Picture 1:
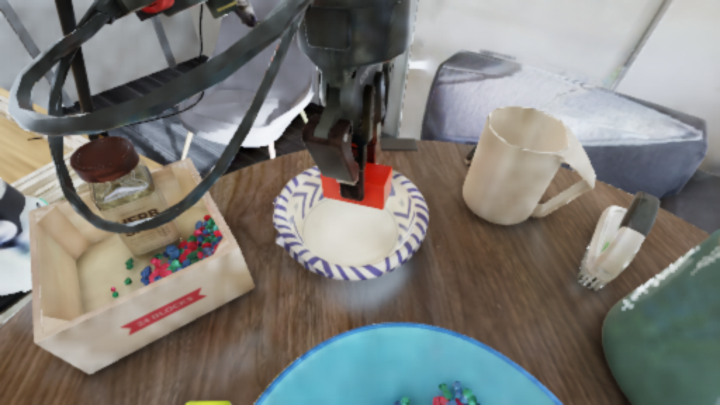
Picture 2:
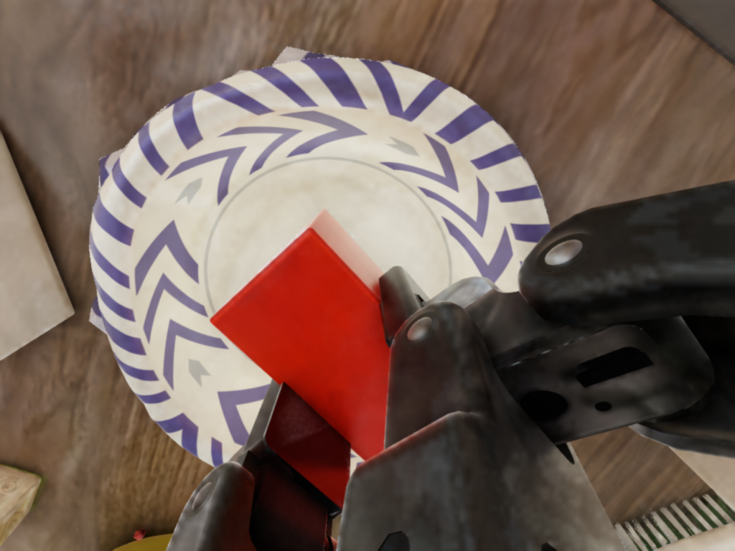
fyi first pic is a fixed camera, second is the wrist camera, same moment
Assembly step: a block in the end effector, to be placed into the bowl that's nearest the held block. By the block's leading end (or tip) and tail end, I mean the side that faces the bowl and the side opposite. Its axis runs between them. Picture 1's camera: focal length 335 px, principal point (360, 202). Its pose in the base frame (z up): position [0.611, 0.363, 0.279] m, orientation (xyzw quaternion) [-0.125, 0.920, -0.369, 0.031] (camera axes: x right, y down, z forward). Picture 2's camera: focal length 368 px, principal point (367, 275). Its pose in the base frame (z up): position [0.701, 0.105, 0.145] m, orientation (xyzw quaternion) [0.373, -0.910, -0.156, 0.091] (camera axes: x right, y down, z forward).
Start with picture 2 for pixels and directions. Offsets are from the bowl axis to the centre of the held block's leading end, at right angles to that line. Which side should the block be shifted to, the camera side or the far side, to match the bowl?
The far side, 6.4 mm.
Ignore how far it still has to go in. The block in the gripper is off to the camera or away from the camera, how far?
To the camera, 6.4 mm.
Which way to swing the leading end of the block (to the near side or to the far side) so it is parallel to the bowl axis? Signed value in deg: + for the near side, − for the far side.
+3
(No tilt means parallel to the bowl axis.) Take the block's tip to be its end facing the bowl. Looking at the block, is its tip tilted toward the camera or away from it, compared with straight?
away
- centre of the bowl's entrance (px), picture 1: (352, 208)
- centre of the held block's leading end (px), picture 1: (357, 193)
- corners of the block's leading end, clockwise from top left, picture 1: (334, 178), (391, 190), (383, 210), (323, 197)
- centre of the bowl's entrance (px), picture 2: (332, 321)
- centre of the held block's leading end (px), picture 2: (359, 318)
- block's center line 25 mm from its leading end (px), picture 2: (359, 363)
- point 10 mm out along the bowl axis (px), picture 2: (330, 336)
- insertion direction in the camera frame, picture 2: [-0.05, -0.35, 0.93]
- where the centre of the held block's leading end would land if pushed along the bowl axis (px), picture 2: (358, 303)
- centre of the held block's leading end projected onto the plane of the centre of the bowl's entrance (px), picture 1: (357, 201)
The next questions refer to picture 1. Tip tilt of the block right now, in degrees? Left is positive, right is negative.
-3°
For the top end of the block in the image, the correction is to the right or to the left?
right
